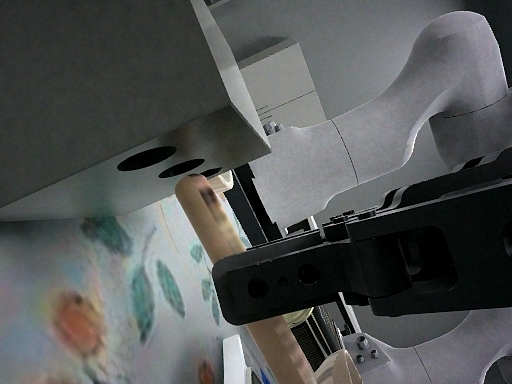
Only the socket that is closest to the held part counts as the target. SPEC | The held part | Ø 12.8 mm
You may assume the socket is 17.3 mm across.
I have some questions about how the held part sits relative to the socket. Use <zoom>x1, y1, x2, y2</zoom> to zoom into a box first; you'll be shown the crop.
<zoom>130, 120, 290, 280</zoom>
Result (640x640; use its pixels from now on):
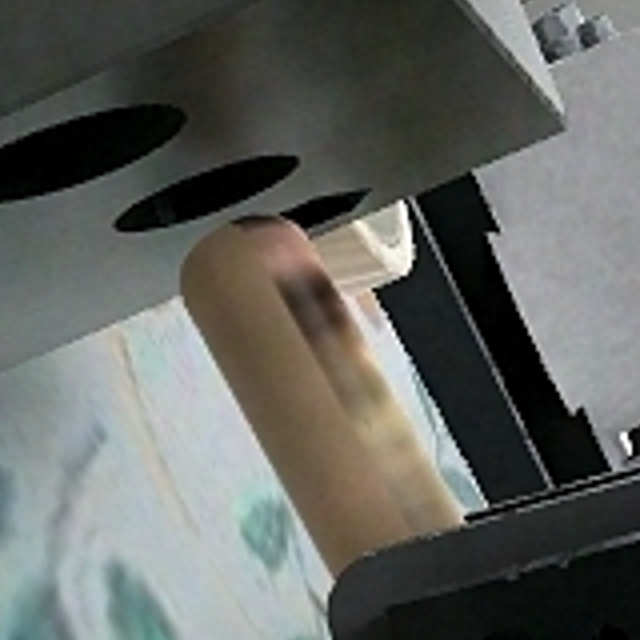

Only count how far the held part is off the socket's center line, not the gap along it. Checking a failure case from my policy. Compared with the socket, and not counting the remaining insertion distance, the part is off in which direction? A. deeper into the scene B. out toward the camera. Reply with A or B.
A

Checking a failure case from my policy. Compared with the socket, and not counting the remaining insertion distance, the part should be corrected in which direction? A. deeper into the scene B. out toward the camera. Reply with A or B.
B

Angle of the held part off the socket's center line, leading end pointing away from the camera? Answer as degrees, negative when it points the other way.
3

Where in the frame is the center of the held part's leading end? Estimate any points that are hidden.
[224, 230]

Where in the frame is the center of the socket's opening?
[207, 194]

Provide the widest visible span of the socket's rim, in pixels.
197 px

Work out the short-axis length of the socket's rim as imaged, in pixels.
42 px

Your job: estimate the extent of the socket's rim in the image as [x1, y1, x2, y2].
[113, 154, 299, 232]

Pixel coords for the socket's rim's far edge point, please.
[214, 212]

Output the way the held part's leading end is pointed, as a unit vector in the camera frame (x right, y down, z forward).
[-0.49, -0.86, 0.12]

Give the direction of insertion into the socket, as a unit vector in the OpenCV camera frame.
[-0.37, -0.92, 0.09]

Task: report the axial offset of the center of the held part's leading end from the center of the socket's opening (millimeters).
3 mm

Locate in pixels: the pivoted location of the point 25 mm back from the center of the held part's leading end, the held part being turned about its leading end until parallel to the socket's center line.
[323, 487]

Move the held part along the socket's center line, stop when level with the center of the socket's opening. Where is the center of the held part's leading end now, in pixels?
[213, 203]

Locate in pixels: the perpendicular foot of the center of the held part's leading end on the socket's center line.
[218, 222]

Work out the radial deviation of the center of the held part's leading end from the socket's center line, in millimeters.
4 mm
